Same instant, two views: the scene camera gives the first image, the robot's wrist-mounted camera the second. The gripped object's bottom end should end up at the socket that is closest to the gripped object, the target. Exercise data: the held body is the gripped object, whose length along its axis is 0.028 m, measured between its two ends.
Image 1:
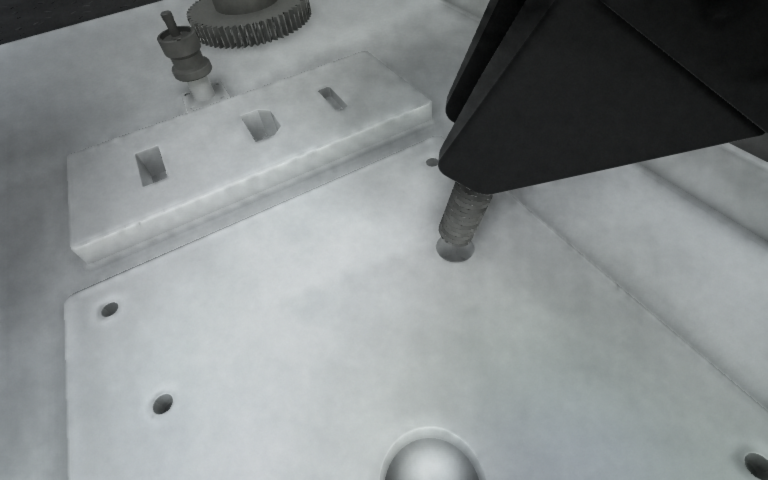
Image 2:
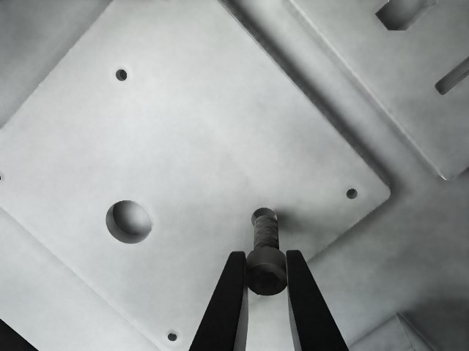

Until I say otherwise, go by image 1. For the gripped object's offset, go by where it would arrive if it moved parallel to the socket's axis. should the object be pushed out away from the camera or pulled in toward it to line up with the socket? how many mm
pulled in toward the camera, 0.7 mm

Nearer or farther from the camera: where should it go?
nearer

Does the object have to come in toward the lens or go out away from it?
in

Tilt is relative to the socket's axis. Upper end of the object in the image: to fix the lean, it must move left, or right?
left
